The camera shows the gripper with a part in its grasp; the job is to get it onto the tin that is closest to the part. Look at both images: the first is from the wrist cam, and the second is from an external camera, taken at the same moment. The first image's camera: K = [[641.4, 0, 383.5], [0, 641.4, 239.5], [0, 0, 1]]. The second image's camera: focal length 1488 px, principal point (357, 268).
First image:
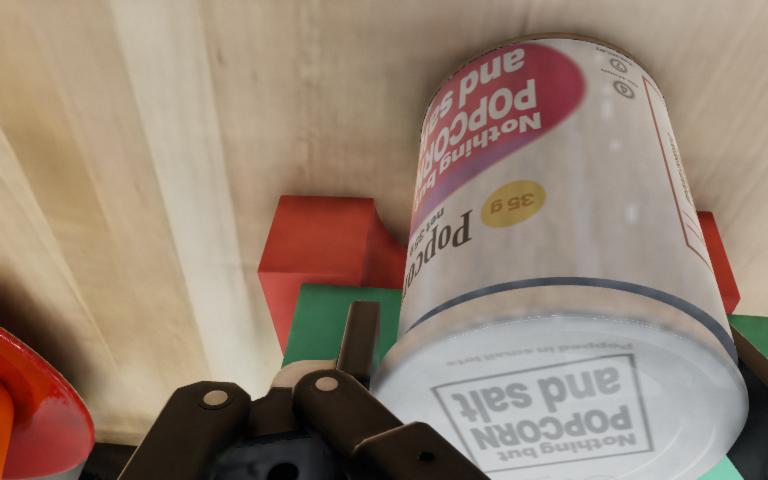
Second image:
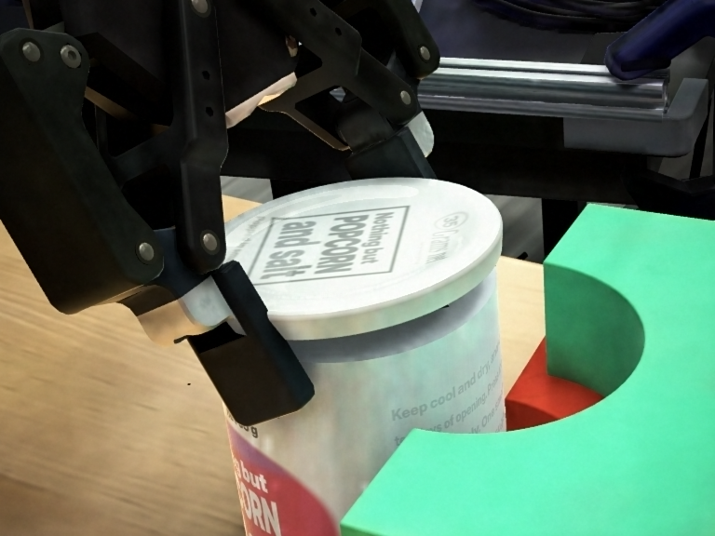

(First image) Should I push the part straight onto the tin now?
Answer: Not yet. Swing the part's tail end 4° to the left and 5° away from the viewer, pivoting on its leading end. Move the part 3.1 mm to the right and 0.9 mm toward the viewer. Then slide it straight on.
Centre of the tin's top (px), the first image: (556, 380)
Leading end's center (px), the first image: (544, 406)
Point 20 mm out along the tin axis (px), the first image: (563, 465)
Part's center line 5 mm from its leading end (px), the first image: (547, 425)
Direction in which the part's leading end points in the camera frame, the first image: [0.06, -0.67, 0.74]
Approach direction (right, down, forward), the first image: [0.11, -0.74, 0.67]
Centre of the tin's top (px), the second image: (349, 279)
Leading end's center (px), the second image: (347, 265)
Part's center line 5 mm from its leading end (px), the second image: (343, 247)
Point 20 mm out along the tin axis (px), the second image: (341, 209)
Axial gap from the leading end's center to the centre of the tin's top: 6.0 mm
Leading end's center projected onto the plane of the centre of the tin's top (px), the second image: (349, 285)
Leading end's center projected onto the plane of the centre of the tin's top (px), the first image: (543, 382)
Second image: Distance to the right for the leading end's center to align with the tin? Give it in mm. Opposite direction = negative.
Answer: 0.3
